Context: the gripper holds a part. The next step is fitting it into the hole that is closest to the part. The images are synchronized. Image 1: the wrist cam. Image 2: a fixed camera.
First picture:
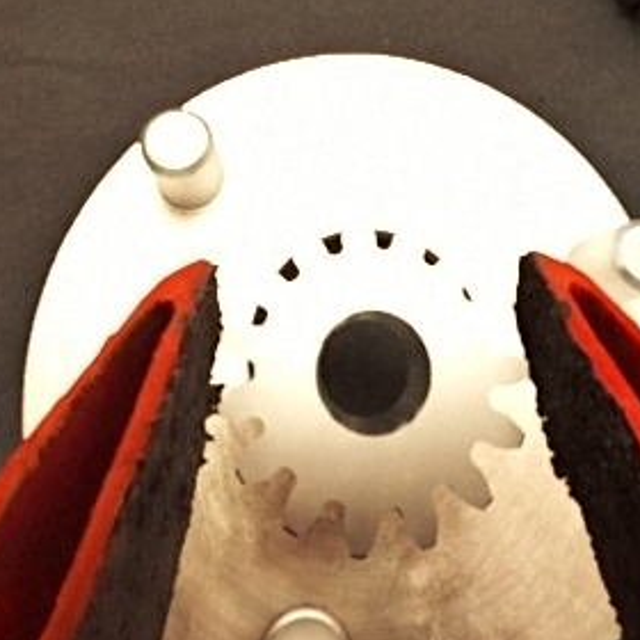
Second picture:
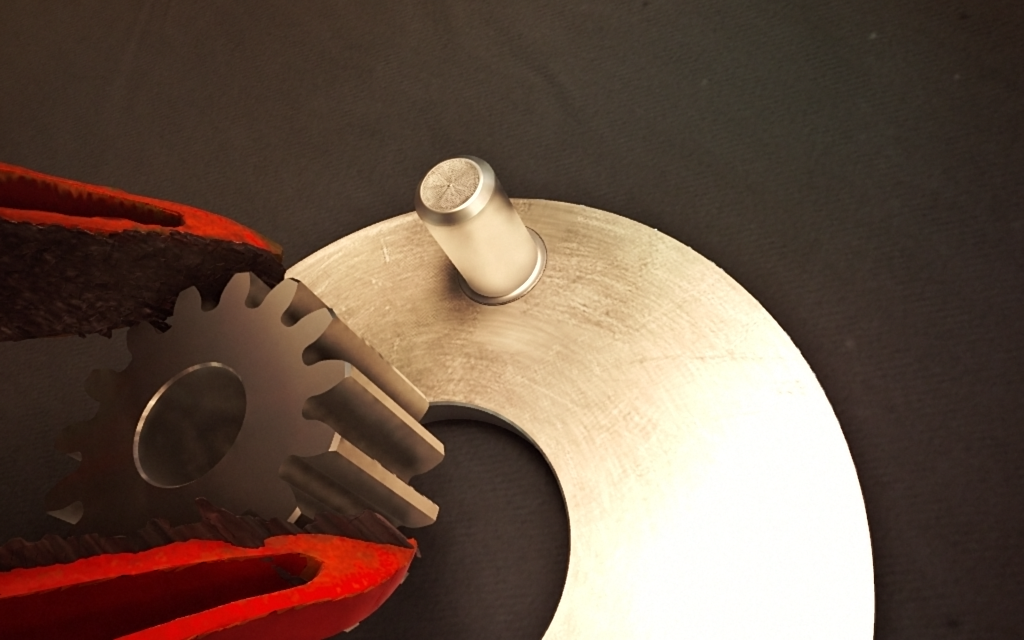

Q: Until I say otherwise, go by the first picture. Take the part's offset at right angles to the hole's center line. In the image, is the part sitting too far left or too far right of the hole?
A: Left
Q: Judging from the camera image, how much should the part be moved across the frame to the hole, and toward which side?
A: 4.0 mm toward the right
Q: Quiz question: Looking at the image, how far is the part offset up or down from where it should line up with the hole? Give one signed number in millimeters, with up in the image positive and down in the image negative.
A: -3.9 mm
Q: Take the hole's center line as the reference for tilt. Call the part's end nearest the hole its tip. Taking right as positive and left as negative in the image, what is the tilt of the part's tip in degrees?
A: 4°
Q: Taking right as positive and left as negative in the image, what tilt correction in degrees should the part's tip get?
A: -4°
